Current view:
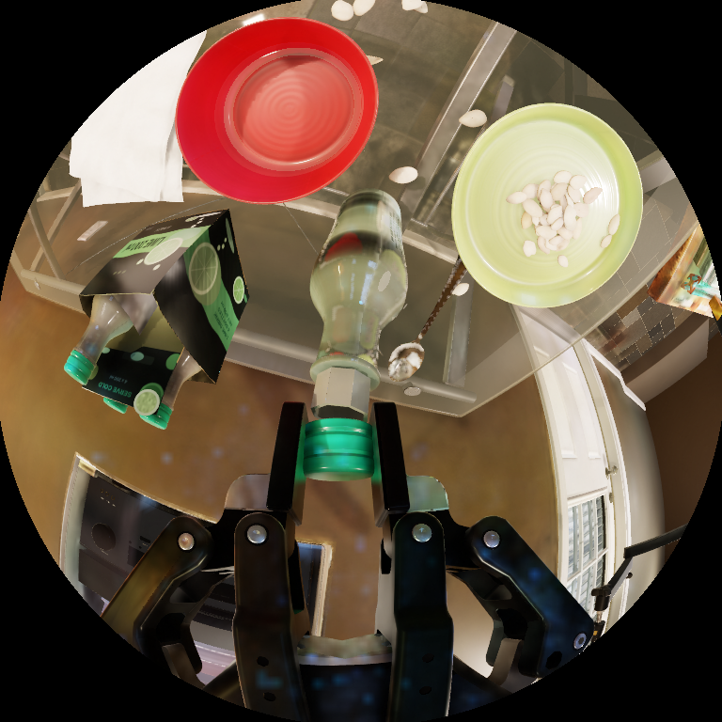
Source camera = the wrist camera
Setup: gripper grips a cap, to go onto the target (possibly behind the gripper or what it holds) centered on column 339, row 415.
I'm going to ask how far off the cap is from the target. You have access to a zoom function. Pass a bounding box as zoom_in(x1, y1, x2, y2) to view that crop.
zoom_in(290, 410, 400, 520)
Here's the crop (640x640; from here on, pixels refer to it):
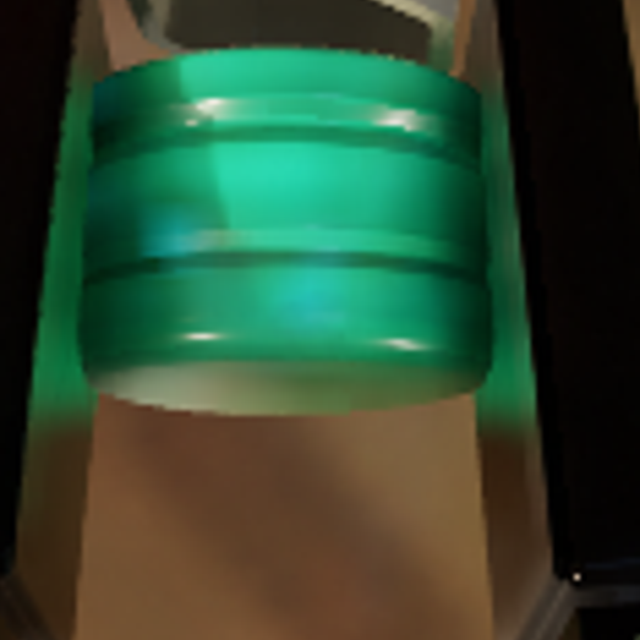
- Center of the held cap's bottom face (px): (282, 120)
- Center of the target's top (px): (291, 33)
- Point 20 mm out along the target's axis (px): (246, 369)
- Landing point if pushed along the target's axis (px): (290, 63)
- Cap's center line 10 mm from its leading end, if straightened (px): (261, 278)
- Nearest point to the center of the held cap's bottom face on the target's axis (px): (283, 92)

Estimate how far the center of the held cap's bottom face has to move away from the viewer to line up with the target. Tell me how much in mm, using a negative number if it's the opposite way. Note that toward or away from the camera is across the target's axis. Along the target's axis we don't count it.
-5.3

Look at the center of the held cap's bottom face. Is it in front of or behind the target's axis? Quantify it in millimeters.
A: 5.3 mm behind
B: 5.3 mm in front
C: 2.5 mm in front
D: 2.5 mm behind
A

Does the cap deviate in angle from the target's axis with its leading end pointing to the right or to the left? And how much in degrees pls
7° left

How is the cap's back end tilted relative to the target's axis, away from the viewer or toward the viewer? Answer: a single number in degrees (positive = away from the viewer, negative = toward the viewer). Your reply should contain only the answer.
-1
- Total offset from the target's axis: 5.3 mm
